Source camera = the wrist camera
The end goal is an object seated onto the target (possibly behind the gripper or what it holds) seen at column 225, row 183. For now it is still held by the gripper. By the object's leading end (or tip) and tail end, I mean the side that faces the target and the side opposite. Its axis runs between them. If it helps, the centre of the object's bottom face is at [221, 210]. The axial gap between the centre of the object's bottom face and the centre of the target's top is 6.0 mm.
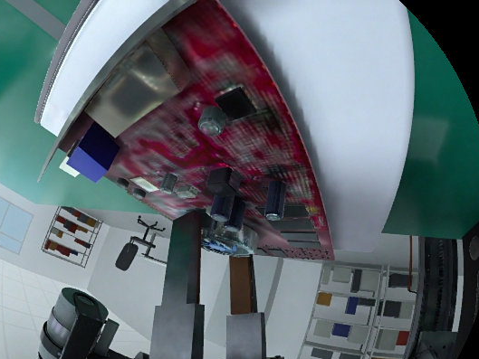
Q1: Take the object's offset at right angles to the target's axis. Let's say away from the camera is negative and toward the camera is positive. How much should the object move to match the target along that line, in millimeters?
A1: +17 mm

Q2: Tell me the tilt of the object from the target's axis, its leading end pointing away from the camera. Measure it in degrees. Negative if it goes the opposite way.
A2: +1

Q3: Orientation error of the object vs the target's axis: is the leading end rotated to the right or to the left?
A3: Left

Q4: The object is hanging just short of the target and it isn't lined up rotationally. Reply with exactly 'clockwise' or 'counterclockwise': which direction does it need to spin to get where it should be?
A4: clockwise
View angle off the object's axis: 68 degrees
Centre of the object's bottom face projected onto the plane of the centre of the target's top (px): [224, 199]
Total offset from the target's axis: 17 mm
